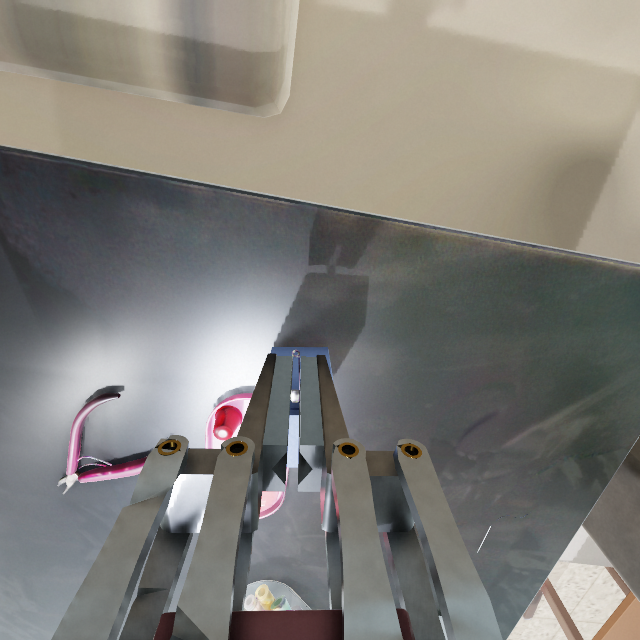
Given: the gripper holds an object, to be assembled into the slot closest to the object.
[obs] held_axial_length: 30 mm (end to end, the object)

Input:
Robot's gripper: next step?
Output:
Move the object 0.0016 m towards the camera. Then slide it straight in.
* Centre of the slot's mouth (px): (295, 408)
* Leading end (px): (295, 402)
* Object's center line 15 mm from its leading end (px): (295, 376)
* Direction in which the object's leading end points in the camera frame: [-0.04, 0.94, 0.35]
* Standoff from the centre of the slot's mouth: 0.0025 m
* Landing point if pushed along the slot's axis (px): (295, 406)
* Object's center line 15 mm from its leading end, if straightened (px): (295, 377)
